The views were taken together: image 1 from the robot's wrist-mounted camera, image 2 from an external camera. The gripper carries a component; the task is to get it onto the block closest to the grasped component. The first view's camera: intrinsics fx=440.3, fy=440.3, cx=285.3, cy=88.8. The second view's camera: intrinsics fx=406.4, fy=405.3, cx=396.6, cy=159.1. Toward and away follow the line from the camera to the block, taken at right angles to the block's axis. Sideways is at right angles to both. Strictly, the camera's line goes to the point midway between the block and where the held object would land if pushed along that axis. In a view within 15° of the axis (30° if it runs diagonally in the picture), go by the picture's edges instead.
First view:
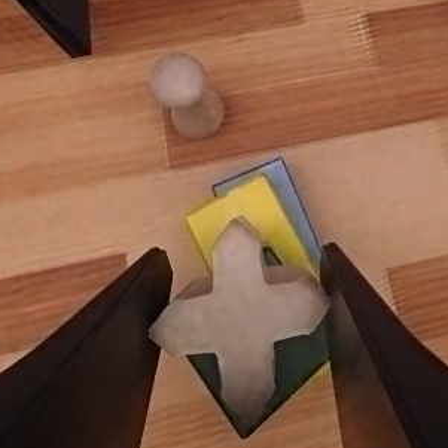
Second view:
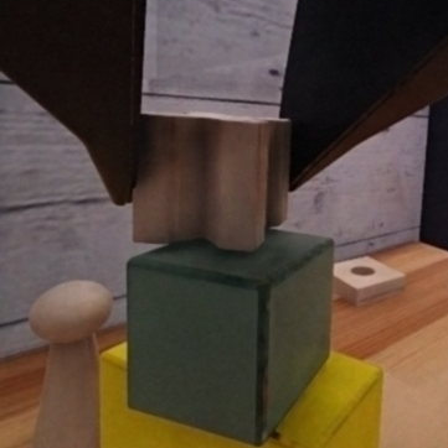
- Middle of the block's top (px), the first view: (256, 338)
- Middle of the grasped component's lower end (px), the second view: (219, 229)
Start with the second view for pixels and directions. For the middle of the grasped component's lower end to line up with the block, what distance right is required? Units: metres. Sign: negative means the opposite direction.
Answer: +0.0048
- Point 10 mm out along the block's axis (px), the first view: (255, 351)
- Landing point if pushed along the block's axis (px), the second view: (219, 233)
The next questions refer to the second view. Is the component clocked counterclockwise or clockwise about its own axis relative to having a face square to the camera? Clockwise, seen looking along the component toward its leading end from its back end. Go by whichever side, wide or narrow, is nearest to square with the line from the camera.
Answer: Clockwise
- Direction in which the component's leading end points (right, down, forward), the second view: [-0.08, 0.99, 0.13]
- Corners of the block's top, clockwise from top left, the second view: (122, 257), (229, 220), (337, 236), (265, 284)
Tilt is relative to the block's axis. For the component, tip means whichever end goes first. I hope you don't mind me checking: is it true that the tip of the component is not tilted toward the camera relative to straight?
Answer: Yes
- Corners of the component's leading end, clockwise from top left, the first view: (240, 214), (320, 277), (254, 374), (172, 304)
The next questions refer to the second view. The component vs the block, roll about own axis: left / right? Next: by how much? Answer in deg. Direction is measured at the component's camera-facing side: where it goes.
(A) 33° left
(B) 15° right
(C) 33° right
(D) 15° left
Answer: B
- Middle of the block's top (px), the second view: (243, 245)
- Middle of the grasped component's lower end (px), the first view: (247, 290)
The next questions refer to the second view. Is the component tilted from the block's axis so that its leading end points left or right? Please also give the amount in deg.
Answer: 0°
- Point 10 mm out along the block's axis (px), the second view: (245, 197)
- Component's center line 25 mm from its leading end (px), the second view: (222, 116)
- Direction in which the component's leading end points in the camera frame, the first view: [-0.04, 0.25, 0.97]
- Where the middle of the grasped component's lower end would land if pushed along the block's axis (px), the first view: (247, 290)
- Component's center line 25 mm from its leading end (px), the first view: (241, 317)
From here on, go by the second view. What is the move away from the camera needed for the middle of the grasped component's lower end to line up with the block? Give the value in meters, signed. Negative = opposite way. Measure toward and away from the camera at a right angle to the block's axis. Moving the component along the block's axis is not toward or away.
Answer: -0.0093
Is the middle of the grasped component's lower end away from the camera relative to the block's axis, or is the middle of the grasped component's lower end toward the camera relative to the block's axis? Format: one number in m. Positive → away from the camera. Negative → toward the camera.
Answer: +0.0093
